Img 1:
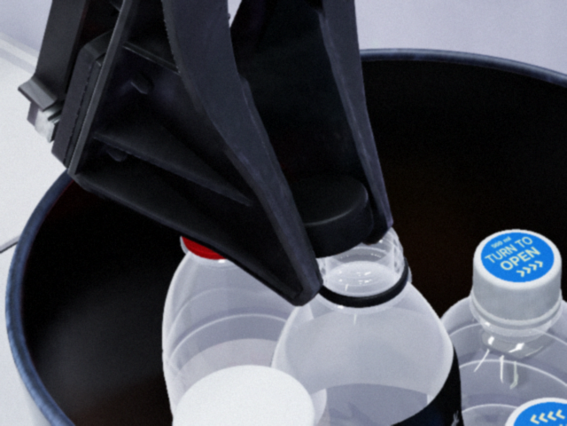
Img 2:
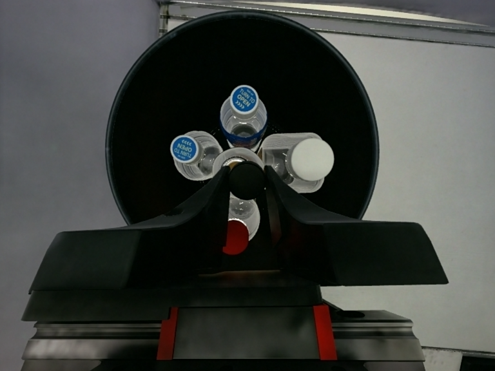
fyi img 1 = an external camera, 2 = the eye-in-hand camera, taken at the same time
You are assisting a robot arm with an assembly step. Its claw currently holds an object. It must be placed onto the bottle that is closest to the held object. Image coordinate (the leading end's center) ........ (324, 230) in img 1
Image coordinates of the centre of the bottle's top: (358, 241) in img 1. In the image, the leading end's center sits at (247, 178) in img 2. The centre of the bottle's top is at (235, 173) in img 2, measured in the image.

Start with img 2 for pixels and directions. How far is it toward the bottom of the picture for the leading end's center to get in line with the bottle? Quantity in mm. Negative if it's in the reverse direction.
-4.8
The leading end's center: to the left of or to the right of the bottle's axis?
right
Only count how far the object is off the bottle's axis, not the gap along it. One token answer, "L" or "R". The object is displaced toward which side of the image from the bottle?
R
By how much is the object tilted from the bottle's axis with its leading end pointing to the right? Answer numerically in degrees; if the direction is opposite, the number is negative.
1.0
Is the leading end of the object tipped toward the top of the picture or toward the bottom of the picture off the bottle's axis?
up
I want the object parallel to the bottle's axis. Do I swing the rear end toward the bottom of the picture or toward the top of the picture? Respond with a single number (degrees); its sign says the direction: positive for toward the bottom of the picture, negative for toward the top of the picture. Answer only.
-11.1
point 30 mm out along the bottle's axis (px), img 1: (355, 162)
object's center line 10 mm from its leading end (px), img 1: (318, 202)
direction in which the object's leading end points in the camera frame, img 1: [0.21, 0.85, 0.49]
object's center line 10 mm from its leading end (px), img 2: (246, 181)
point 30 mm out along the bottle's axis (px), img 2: (231, 173)
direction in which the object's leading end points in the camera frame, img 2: [0.02, -0.26, 0.96]
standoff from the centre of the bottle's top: 8.8 mm
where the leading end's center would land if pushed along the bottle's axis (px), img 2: (247, 178)
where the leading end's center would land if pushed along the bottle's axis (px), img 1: (326, 253)
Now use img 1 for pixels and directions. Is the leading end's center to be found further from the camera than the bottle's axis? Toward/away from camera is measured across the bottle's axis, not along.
no
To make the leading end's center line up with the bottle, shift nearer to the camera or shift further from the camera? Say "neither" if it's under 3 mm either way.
further
